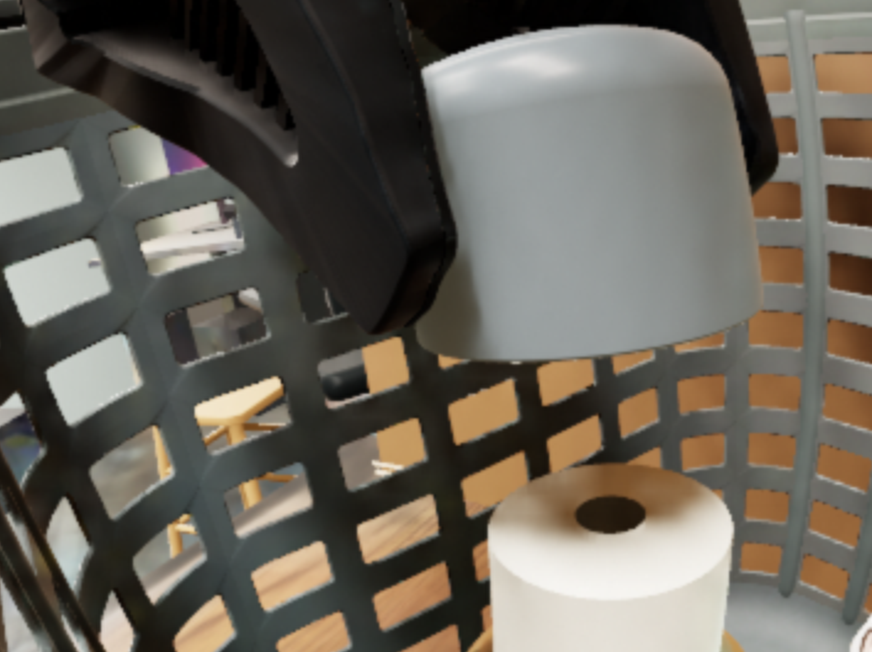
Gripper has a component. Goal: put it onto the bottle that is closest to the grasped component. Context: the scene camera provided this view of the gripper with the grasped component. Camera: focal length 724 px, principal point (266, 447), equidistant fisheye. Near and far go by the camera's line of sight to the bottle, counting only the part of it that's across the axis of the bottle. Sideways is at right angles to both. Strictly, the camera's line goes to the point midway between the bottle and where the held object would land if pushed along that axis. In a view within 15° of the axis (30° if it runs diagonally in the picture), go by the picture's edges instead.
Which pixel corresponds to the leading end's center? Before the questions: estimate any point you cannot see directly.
(589, 311)
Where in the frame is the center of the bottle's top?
(611, 513)
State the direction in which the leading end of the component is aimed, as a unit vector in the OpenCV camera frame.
[0.24, 0.92, 0.31]
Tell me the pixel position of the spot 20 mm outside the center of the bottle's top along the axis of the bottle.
(605, 336)
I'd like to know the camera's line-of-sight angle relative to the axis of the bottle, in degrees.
59°
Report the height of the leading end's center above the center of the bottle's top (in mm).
22.8 mm
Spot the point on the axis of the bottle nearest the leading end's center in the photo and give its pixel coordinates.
(603, 308)
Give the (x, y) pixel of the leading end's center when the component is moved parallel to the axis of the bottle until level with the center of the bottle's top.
(598, 518)
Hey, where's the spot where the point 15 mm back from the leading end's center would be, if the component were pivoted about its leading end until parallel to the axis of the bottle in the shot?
(570, 154)
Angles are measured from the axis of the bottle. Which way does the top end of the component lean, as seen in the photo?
Left
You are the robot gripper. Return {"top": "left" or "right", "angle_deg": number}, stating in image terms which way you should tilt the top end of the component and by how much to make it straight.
{"top": "right", "angle_deg": 3}
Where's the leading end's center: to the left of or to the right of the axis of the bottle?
left
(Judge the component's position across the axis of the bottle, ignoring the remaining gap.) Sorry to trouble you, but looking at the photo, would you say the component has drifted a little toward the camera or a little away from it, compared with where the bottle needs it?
toward
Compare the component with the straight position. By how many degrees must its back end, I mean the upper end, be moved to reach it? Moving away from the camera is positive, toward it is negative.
-3°
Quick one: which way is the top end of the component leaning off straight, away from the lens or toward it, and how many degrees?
Away from the lens, 3°
